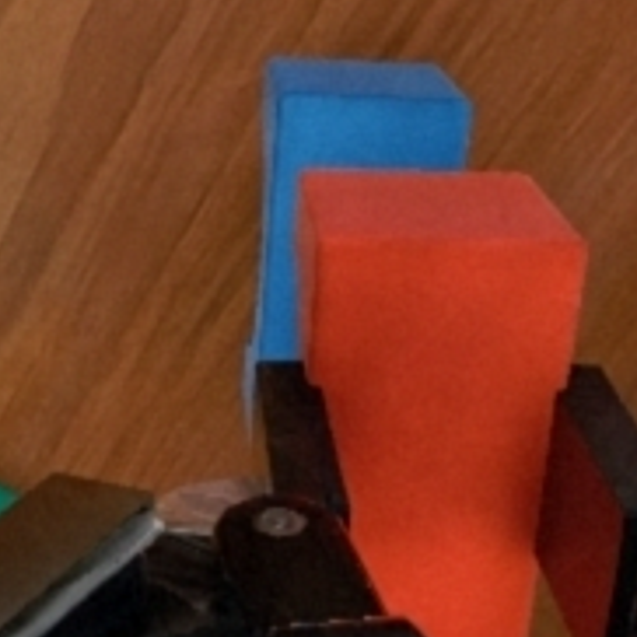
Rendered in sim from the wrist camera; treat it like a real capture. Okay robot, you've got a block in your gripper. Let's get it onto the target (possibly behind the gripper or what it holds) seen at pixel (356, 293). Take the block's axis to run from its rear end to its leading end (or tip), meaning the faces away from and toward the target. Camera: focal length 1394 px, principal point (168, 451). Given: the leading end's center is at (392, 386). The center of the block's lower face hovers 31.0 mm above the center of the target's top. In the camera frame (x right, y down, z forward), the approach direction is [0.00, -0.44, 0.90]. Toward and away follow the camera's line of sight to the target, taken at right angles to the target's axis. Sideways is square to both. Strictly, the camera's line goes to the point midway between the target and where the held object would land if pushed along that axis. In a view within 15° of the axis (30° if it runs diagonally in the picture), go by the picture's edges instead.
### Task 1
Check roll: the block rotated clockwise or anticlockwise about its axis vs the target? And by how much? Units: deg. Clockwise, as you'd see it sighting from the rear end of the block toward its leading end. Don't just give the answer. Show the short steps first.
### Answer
Across its leading end, its midline runs from (284, 384) to (500, 389)
Matched to the target, that would run from (284, 382) to (500, 391)
So it's rolled about 1° anticlockwise
So: anticlockwise, 1°
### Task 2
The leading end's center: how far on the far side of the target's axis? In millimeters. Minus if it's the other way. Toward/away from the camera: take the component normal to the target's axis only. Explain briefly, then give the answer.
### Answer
Leading end at (392, 386), target at (356, 293)
Gap along the axis ≈ 31.0 mm
Pushed straight on, it lands at (363, 307)
Its miss has a component of 15.5 px further from the camera
Scale that way ≈ 6.01 px/mm
Offset = 15.5 / 6.01 = 2.6 mm
So: +2.6
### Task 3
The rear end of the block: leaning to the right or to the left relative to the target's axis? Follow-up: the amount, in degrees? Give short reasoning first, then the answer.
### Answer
Leading end at (392, 386)
20 mm back along its center line: (414, 452)
If it were straight, that would be at (416, 451)
The difference has a component of 1.9 px to the left
At about 8.26 px/mm, that's 1.9 / 8.26 = 0.2 mm
Its rear end leans asin(0.2 / 20) = 1° that way, so its leading end points to the right
So: left, 1°
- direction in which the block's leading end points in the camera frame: [0.01, -0.44, 0.90]
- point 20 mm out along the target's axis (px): (374, 341)
